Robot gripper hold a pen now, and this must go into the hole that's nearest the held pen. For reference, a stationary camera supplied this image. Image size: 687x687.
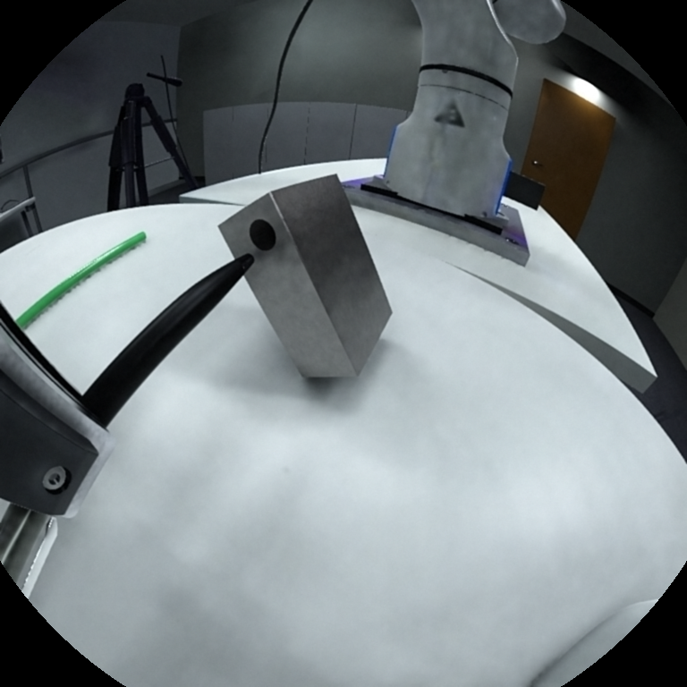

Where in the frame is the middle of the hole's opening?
(262, 235)
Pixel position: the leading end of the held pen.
(250, 258)
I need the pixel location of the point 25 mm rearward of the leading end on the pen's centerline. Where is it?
(189, 309)
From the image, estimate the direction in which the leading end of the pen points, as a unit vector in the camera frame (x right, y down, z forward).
[0.42, -0.67, 0.61]
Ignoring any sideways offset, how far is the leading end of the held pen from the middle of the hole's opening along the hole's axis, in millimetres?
1.5 mm
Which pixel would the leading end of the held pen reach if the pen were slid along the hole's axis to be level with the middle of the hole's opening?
(253, 256)
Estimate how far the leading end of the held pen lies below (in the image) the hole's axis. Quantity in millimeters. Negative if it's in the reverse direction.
+4.1
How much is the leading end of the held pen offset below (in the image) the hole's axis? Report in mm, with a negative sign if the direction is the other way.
+4.1
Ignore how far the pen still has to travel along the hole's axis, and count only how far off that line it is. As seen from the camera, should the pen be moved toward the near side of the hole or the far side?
near
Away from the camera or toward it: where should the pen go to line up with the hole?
Toward it
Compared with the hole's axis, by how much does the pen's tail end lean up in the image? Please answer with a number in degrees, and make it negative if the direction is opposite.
-5
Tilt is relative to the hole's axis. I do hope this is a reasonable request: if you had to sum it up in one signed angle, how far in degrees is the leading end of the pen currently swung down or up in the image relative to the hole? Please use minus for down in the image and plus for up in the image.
+5°
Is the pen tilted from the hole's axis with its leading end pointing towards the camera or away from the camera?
Towards
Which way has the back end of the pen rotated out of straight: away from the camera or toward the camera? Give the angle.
Away from the camera, 4°
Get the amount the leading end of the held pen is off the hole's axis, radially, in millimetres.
8.4
